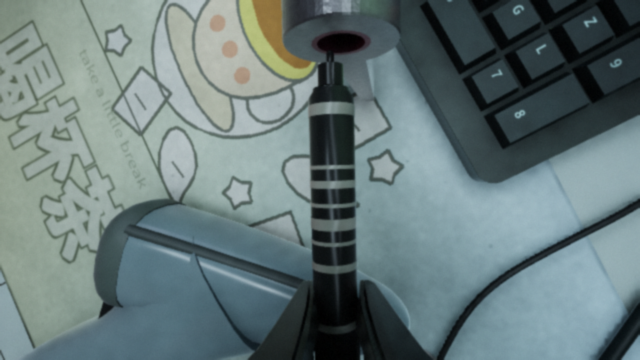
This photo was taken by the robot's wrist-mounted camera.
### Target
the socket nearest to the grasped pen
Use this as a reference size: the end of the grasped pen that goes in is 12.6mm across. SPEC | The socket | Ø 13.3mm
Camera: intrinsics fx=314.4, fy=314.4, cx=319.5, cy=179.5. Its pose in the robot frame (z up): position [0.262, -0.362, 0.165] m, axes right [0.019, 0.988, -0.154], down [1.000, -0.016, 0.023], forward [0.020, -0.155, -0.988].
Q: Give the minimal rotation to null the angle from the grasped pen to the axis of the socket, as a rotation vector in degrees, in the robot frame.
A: [0, -1, 0]
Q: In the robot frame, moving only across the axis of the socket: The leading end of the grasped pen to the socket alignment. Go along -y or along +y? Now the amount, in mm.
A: 2.7 mm +y
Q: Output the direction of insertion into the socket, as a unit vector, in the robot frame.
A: [-1.00, 0.00, 0.00]
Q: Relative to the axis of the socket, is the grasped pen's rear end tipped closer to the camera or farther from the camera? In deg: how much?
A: 1 degree farther
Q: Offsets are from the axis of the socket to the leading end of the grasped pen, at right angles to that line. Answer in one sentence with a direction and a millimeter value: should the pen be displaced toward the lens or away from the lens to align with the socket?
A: It should be displaced 3.0 mm away from the lens.
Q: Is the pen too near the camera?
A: Yes
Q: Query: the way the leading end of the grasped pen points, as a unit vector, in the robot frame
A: [-1.00, 0.00, 0.02]
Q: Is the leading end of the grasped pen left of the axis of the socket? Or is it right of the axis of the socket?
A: Left
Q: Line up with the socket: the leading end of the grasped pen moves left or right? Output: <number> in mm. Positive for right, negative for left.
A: 3.0
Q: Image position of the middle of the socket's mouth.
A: (340, 43)
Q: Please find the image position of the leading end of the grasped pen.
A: (330, 50)
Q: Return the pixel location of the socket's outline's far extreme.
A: (340, 53)
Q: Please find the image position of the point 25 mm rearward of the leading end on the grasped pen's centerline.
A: (331, 142)
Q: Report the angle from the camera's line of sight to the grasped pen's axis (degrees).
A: 70
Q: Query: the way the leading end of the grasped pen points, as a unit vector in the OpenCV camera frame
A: [-0.02, -1.00, -0.04]
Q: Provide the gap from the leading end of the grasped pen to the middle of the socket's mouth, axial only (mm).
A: 2.8
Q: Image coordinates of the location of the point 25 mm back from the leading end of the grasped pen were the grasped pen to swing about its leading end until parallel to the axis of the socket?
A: (331, 142)
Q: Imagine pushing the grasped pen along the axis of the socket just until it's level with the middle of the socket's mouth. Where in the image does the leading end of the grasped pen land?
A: (329, 39)
